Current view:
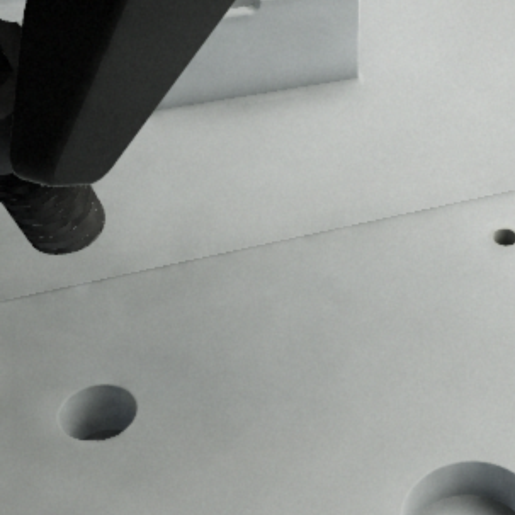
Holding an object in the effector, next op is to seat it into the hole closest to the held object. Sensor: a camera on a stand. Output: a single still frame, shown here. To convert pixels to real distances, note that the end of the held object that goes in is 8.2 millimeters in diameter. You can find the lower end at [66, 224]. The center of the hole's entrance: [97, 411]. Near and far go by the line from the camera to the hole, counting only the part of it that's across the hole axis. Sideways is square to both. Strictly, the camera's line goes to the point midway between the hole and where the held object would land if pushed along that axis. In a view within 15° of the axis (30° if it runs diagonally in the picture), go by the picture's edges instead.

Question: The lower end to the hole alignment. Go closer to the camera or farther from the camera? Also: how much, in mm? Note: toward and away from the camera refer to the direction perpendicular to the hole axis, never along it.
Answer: Closer, 0.4 mm
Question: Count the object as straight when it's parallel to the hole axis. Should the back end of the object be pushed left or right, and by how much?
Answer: Right, 11.3°
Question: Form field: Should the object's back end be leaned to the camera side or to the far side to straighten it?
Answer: The back end should be leaned 14.5° to the far side.
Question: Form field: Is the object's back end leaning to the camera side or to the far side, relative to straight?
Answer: The back end leans 14.5° to the camera side.
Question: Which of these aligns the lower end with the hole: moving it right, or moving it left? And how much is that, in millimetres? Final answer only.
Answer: Left, 0.8 mm
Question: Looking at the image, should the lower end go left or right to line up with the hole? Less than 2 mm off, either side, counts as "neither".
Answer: neither
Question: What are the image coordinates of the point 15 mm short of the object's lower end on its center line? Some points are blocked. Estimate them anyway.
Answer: [18, 149]
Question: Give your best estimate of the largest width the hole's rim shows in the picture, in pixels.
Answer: 78 px
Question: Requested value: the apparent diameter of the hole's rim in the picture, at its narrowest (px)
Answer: 54 px
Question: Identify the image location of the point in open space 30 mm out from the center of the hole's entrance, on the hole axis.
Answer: [62, 239]
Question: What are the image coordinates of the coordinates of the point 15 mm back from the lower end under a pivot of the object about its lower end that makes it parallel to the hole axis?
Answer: [45, 116]
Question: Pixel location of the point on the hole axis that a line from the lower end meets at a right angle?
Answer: [59, 228]
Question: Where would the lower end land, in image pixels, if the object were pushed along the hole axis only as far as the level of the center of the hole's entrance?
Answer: [103, 407]
